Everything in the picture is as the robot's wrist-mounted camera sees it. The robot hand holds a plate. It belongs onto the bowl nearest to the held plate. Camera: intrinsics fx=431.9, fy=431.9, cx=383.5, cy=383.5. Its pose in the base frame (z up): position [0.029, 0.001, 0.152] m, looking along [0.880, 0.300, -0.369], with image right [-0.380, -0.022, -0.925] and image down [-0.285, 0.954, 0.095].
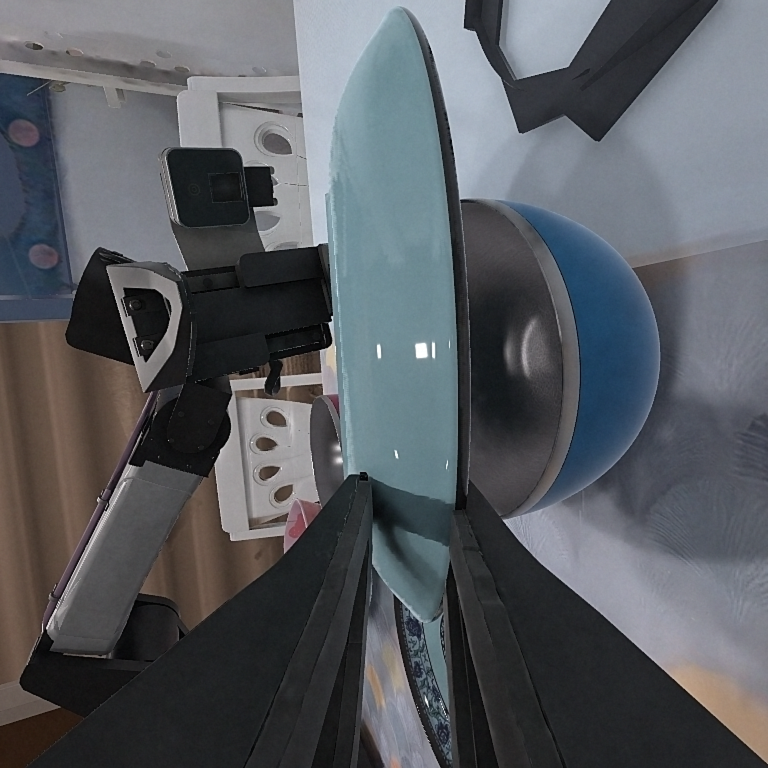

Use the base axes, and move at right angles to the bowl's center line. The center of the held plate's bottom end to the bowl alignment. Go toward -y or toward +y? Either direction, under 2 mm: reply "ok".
+y
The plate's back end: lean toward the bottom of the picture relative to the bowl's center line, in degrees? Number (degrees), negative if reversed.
-1
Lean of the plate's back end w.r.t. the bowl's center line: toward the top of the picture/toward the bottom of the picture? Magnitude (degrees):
Up, 1°
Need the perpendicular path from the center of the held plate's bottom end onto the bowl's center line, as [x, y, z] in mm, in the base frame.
[3.2, 12.7, 0.0]
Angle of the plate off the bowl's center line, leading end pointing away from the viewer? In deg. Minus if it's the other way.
-16
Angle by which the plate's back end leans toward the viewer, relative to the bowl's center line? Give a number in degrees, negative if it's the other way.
-16
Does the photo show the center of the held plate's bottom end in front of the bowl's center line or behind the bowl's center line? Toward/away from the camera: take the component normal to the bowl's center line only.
In front
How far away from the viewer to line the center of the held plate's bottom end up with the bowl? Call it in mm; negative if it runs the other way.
6
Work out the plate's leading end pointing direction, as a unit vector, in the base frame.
[-0.26, -0.05, -0.96]
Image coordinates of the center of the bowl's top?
(448, 364)
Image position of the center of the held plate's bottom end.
(393, 338)
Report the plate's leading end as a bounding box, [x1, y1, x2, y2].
[369, 7, 473, 619]
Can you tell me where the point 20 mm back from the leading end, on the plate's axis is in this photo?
(338, 341)
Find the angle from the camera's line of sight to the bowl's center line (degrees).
60°
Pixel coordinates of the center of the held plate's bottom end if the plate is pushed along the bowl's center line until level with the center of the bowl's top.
(454, 334)
